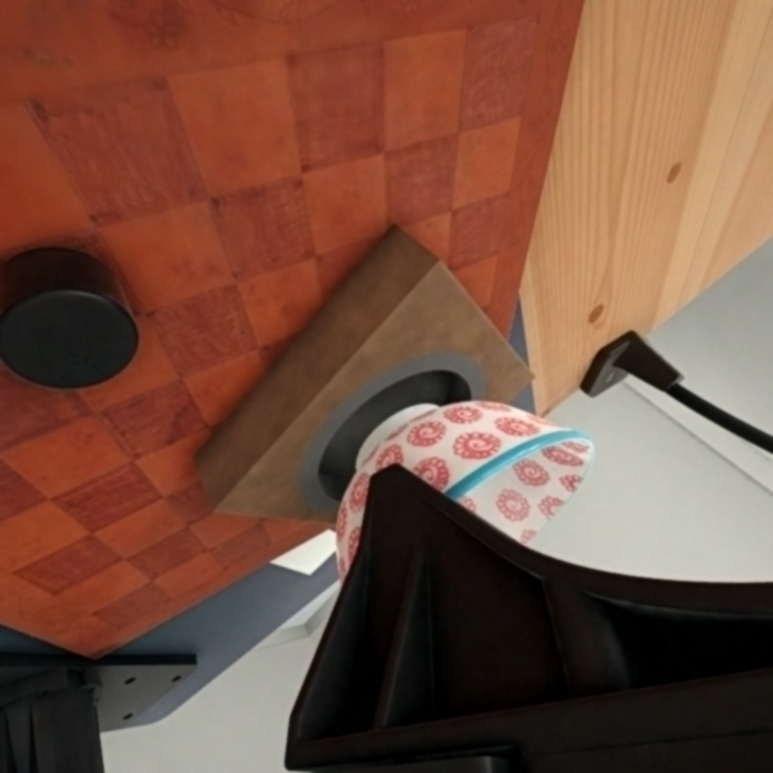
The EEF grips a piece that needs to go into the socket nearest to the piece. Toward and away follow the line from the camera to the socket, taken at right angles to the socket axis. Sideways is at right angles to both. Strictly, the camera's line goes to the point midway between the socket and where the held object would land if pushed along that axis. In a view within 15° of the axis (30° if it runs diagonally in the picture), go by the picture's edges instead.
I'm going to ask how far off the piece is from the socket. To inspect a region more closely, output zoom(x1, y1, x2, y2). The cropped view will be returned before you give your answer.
zoom(260, 310, 520, 570)
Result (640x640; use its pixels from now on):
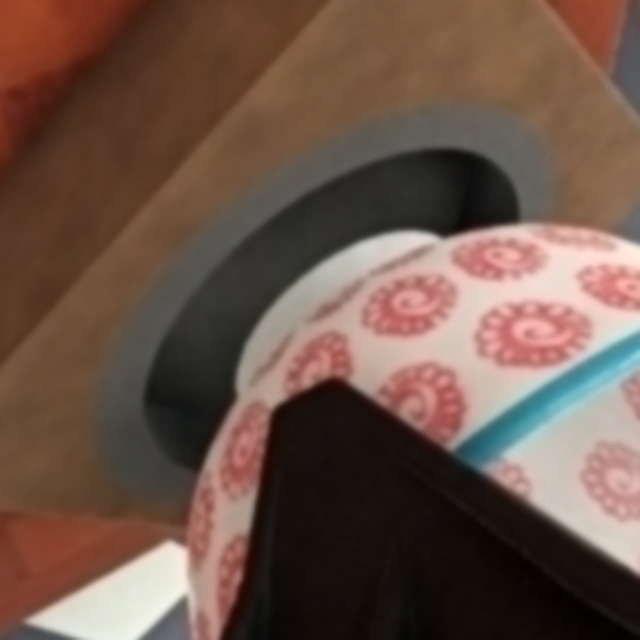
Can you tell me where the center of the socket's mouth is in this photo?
(344, 324)
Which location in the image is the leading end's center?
(348, 327)
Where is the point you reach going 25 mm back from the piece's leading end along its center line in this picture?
(421, 425)
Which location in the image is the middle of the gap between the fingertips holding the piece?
(327, 403)
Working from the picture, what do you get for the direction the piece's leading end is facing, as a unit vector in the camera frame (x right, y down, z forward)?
[-0.51, -0.63, 0.59]
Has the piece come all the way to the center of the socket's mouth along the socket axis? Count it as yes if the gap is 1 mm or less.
Yes
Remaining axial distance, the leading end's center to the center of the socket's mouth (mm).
0.3 mm
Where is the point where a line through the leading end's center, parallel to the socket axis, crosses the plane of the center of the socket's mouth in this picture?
(347, 326)
